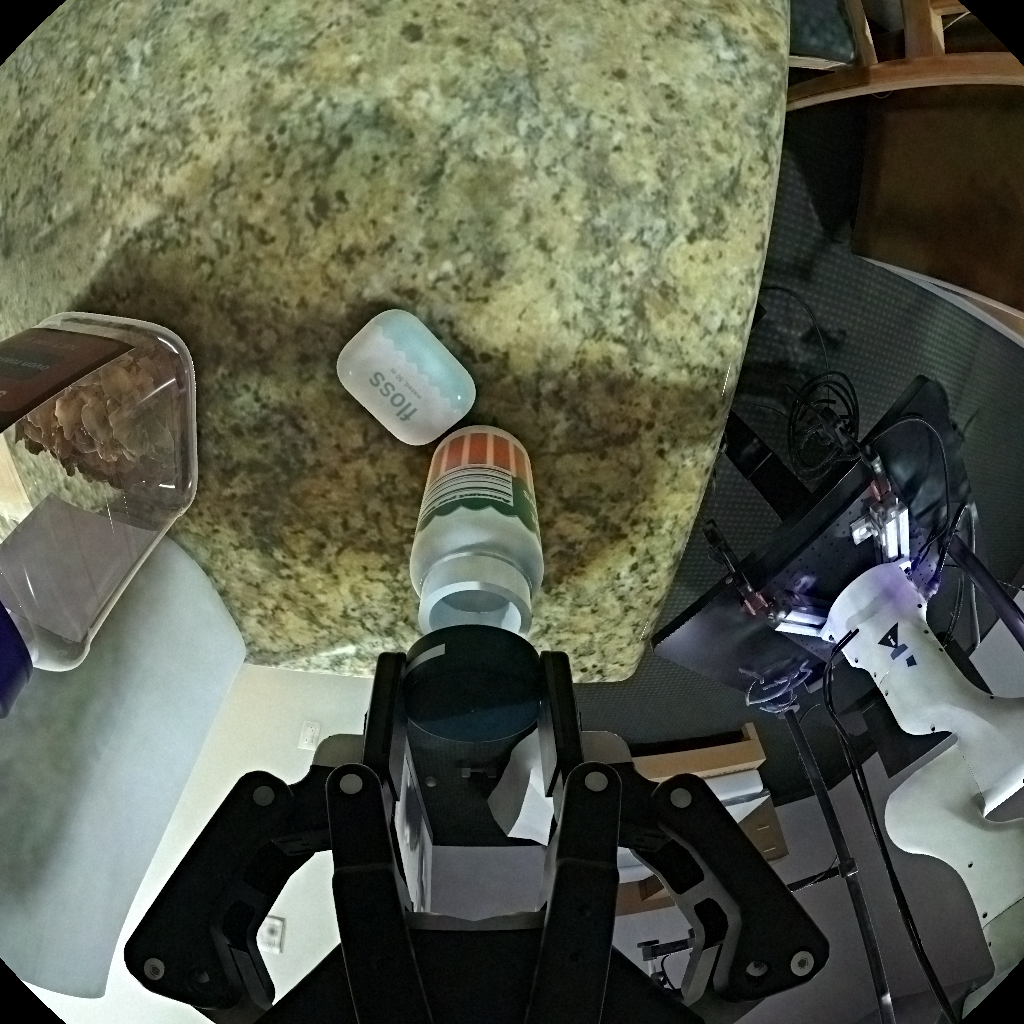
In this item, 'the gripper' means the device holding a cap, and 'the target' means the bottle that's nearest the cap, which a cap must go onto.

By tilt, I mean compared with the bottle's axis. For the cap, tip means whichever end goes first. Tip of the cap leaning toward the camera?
No
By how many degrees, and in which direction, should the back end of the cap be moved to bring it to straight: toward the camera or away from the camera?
2°, away from the camera
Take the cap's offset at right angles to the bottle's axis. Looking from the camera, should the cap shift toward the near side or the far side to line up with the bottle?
Far side
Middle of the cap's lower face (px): [472, 669]
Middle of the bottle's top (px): [474, 622]
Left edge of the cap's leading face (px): [404, 667]
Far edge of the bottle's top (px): [474, 657]
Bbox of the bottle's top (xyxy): [418, 582, 531, 656]
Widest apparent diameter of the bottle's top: 113 px
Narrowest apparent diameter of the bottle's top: 74 px
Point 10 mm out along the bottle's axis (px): [474, 645]
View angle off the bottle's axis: 49°
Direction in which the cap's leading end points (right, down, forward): [-0.06, -0.54, 0.84]
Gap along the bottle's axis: 22.9 mm
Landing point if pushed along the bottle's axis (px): [473, 613]
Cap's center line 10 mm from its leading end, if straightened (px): [472, 698]
